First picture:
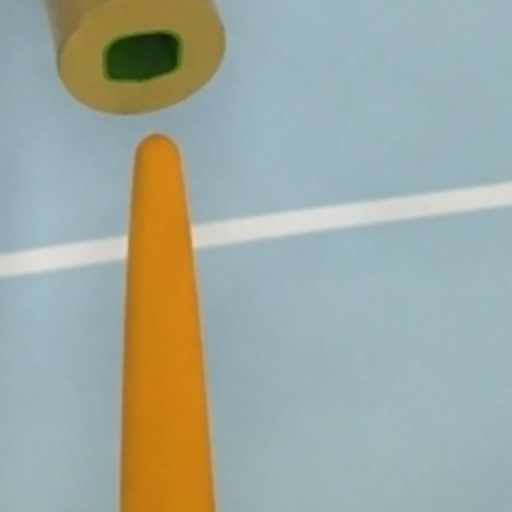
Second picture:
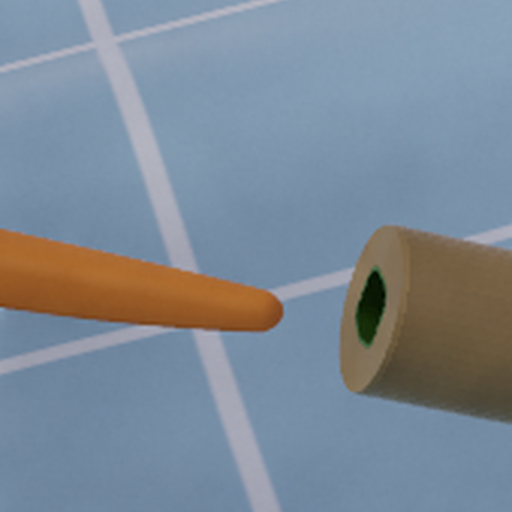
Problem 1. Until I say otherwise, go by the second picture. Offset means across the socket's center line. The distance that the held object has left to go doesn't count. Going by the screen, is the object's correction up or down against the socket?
The correction is up on the screen.
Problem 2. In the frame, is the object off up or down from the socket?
down
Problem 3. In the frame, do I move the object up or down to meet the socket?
up
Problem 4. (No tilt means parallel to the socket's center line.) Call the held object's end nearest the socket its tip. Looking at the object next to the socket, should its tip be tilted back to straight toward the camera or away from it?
Its tip should be tilted back away from the camera.
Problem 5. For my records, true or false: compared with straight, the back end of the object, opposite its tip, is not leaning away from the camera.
False
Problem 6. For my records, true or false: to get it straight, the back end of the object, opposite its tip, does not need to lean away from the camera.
True
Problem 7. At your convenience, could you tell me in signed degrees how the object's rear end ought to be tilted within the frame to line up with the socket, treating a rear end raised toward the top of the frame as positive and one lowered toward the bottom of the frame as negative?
+2°
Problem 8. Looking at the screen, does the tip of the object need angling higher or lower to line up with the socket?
Lower
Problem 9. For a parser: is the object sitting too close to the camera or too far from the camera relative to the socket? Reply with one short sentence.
It is too far from the camera.
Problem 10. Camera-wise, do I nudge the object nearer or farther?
nearer
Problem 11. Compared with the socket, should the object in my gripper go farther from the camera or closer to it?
It should go closer to the camera.
